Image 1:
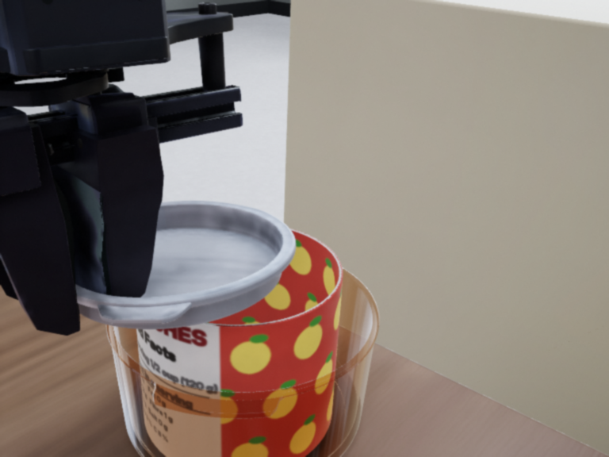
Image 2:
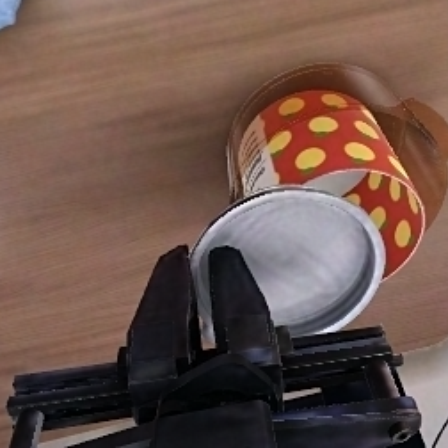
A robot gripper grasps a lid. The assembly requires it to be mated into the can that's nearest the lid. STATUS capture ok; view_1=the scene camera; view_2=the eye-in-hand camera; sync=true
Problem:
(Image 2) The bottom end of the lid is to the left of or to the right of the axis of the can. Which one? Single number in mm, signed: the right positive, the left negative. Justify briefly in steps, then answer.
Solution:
Leading end at [283, 256], can at [341, 238]
Gap along the axis ≈ 5.2 mm
Pushed straight in, it lands at [280, 245]
Its miss has a component of 60.0 px to the left
Scale that way ≈ 2.85 px/mm
Offset = 60.0 / 2.85 = 21.1 mm
So: -21.1
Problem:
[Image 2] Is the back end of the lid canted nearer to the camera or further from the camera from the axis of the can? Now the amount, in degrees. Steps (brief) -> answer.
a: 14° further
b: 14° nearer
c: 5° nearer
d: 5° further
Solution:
Leading end at [283, 256]
10 mm back along its center line: [288, 276]
If it were straight, that would be at [288, 278]
The difference has a component of 1.7 px nearer to the camera
At about 2.11 px/mm, that's 1.7 / 2.11 = 0.8 mm
Its back end leans asin(0.8 / 10) = 5° that way, so its leading end points further from the camera
So: c
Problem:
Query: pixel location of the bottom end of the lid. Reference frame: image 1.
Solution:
[174, 273]
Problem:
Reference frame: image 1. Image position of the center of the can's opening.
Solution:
[239, 266]
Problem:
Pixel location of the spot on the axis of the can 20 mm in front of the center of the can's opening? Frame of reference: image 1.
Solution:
[239, 205]
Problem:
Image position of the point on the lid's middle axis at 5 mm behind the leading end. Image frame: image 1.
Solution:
[172, 257]
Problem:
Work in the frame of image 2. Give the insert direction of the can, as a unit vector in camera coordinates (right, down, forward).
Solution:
[-0.15, -0.54, 0.83]
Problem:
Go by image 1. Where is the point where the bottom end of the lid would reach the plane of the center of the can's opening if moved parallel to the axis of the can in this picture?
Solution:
[174, 289]
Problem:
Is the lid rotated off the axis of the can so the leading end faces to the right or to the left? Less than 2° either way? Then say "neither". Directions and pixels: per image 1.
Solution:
Right
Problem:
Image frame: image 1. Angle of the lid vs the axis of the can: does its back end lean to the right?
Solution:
No
